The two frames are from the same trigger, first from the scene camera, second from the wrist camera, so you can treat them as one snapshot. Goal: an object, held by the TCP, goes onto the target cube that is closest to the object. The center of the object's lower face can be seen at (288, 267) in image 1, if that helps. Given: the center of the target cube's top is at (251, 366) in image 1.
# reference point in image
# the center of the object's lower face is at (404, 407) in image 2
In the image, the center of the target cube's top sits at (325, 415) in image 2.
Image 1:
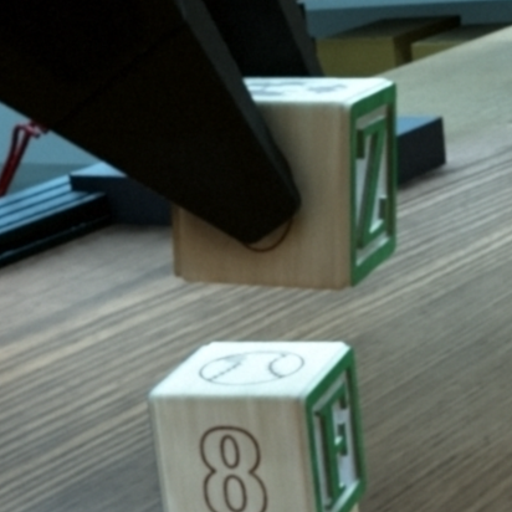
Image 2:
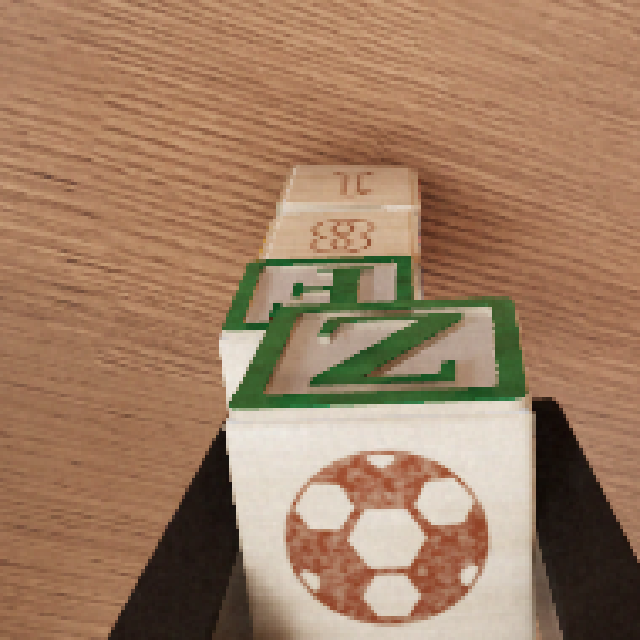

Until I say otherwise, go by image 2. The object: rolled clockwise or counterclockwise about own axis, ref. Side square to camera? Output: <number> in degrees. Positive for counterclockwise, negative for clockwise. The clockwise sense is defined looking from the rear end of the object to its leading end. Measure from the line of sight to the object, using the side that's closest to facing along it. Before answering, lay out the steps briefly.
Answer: Across its leading end, its midline runs from (289, 411) to (519, 403)
Square to the camera, that would run from (288, 393) to (517, 421)
So it's rolled about 10° counterclockwise
So: 10

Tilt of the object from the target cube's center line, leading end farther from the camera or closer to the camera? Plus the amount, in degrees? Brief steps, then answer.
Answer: If it were straight, the object would be seen about 31° from end-on
It's seen about 26° from end-on
Its rear end leans 31 - 26 = 5° closer to the camera, so its leading end points farther from the camera
So: Farther, 5°

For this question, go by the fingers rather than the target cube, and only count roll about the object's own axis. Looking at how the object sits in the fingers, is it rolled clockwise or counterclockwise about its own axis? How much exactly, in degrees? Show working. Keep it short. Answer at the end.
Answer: Across its leading end, its midline runs from (289, 411) to (519, 403)
Square in the fingers, that would run from (289, 413) to (519, 402)
So it's rolled about 1° clockwise
So: Clockwise, 1°

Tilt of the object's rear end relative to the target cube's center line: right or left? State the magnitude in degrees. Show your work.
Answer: Leading end at (404, 407)
20 mm back along its center line: (393, 489)
If it were straight, that would be at (406, 501)
The difference has a component of 14.0 px left
At about 9.17 px/mm, that's 14.0 / 9.17 = 1.5 mm
Its rear end leans asin(1.5 / 20) = 4° that way, so its leading end points right
So: Left, 4°

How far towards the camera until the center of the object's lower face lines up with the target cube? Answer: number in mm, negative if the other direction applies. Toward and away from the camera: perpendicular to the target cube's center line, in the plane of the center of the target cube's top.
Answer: -15.0

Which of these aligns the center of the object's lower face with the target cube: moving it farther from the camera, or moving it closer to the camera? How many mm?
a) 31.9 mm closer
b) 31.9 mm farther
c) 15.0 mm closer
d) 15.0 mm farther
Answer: d

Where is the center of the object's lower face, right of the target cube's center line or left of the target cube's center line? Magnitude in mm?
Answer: Right, 10.9 mm

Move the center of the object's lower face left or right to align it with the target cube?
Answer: Left
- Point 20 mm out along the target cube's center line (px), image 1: (238, 260)
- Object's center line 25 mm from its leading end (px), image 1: (286, 117)
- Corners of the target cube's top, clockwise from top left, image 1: (144, 394), (205, 339), (354, 339), (304, 396)
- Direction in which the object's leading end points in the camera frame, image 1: [0.04, 0.96, 0.26]
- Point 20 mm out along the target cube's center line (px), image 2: (316, 492)
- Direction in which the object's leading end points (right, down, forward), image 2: [-0.01, -0.34, 0.94]
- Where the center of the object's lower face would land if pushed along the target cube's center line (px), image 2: (401, 332)
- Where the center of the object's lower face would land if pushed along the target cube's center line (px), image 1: (303, 390)

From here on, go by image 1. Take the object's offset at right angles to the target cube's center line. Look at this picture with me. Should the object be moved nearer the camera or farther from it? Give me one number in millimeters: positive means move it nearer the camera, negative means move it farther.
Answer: -16.6 mm

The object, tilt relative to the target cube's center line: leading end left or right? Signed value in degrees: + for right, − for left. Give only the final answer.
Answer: -6

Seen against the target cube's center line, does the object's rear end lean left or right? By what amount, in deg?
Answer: Right, 6°
